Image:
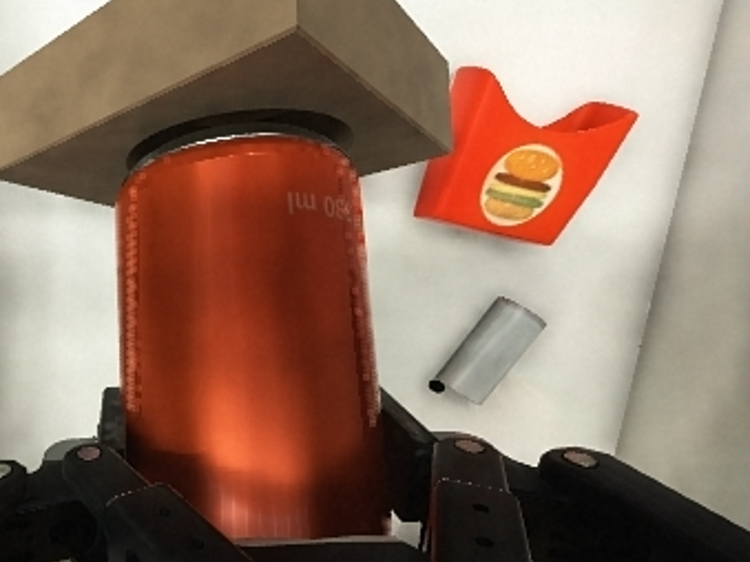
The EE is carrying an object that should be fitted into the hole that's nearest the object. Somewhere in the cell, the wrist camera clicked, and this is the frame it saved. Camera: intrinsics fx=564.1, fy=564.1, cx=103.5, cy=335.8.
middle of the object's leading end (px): (229, 167)
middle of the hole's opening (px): (235, 157)
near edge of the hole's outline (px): (233, 111)
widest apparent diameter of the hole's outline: 230 px
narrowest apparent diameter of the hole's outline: 78 px
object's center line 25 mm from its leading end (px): (234, 253)
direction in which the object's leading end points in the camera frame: [-0.03, -0.99, 0.14]
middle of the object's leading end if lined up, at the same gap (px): (235, 180)
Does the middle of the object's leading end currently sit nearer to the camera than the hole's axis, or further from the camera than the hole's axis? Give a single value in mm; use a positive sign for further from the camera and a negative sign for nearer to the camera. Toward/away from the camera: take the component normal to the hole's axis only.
-12.1
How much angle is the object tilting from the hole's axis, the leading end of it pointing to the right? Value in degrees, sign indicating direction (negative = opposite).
-1
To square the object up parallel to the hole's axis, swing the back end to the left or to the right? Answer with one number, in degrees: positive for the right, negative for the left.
-1
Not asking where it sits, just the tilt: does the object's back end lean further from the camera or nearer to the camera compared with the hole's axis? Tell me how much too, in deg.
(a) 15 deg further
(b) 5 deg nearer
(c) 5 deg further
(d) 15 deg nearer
b
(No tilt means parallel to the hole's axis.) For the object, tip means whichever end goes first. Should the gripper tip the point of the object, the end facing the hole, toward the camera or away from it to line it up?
Toward the camera
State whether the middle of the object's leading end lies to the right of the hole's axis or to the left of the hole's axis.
left
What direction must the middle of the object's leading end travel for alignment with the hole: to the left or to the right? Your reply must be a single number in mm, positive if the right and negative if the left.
1.8
